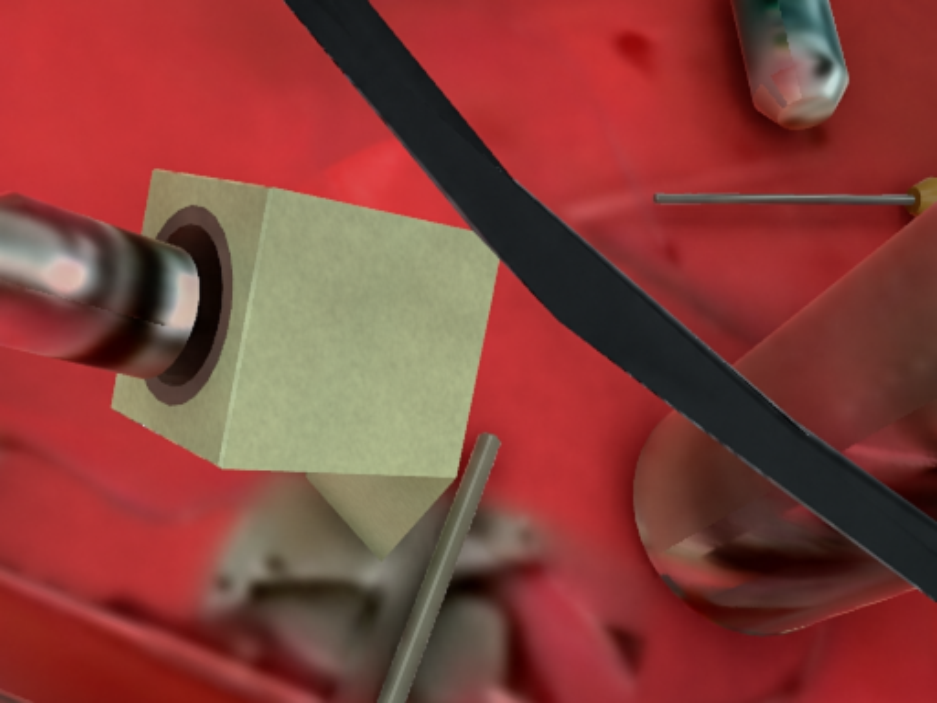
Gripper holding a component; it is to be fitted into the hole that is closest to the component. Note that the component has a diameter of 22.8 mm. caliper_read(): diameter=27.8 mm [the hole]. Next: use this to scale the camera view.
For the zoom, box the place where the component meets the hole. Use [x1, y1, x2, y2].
[0, 150, 330, 480]
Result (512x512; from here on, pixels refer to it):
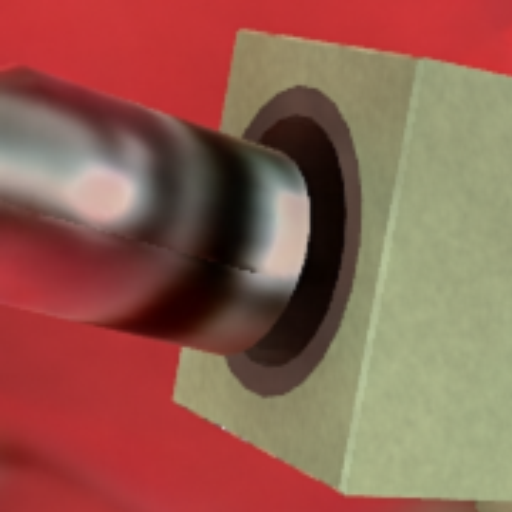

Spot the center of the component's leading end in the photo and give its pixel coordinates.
[245, 251]

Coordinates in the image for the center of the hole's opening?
[281, 241]

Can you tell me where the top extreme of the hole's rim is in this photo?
[297, 114]

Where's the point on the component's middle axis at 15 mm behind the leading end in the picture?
[120, 216]

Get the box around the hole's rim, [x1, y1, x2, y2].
[222, 114, 346, 368]

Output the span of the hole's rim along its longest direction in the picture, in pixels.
255 px

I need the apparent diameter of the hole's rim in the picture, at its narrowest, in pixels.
120 px

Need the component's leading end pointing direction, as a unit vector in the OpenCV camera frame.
[0.66, 0.22, 0.72]

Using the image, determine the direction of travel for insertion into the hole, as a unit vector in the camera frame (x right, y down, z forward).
[0.75, 0.10, 0.65]

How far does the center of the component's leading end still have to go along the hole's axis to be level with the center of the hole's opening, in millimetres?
4.2 mm

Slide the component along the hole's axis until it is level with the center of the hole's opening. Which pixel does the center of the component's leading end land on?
[280, 256]

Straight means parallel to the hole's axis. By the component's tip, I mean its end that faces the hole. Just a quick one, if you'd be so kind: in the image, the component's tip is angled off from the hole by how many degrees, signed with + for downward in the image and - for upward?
+7.5°

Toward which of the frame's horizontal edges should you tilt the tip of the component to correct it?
Toward the top edge

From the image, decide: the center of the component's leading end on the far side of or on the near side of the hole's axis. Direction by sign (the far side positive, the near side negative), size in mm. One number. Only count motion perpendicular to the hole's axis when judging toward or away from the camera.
-0.2

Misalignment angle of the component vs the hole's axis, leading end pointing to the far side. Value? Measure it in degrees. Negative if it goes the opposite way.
5.3

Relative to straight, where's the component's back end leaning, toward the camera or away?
It's leaning toward the camera.
